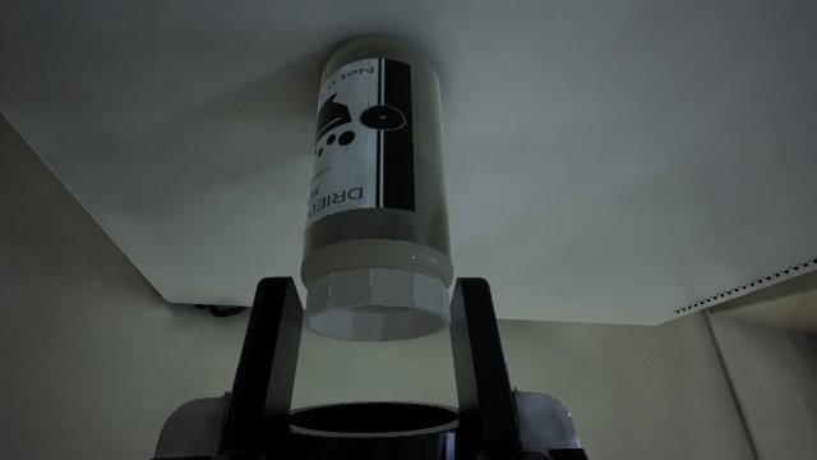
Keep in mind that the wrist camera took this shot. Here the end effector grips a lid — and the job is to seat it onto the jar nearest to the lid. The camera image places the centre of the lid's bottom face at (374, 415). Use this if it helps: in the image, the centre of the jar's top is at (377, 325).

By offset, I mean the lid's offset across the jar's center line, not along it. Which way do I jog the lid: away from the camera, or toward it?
away

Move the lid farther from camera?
Yes

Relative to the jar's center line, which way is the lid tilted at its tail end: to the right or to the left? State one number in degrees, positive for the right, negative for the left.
0

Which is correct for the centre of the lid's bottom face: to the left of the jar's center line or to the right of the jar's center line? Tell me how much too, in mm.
Left, 0.4 mm

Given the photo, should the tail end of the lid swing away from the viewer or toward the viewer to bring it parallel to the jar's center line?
Toward

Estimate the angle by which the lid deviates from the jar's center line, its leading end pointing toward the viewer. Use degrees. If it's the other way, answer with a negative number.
12

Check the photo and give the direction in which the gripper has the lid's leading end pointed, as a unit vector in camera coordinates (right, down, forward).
[0.00, -0.96, 0.26]

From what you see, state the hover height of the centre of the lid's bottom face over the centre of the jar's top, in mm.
22.0 mm

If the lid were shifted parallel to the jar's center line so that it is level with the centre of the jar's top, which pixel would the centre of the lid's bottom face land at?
(375, 316)
